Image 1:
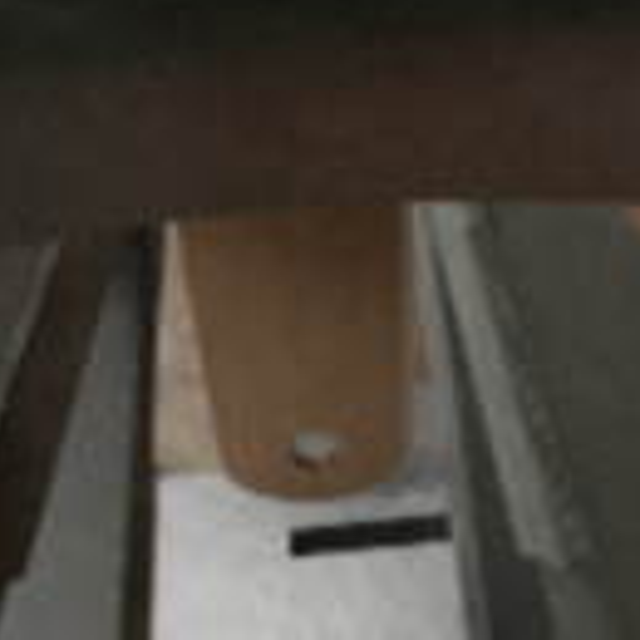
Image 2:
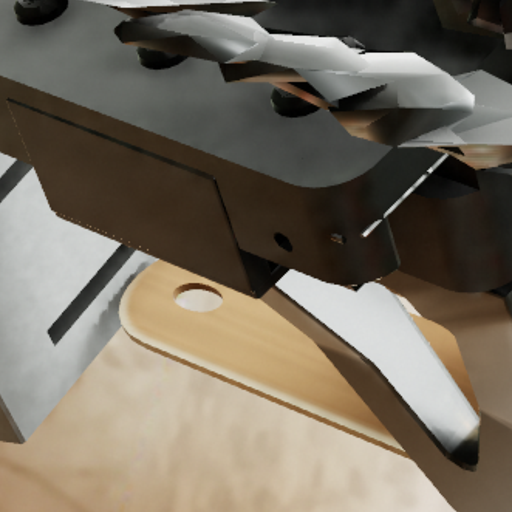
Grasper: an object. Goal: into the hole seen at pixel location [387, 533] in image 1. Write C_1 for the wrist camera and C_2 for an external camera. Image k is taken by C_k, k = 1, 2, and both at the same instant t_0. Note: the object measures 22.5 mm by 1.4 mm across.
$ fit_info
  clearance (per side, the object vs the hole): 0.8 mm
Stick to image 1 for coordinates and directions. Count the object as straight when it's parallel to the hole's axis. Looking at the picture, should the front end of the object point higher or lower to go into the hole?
higher
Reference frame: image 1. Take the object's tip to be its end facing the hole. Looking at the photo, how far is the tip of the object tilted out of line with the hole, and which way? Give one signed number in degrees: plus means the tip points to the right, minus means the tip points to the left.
-10°
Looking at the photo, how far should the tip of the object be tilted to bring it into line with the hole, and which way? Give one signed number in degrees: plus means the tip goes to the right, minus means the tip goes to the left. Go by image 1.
10°
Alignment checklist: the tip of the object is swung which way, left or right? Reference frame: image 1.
left
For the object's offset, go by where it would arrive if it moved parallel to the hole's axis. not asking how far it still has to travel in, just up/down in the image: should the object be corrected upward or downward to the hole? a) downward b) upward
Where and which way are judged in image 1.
a
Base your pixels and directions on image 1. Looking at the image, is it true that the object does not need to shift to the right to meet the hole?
No
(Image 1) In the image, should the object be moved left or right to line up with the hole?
Right
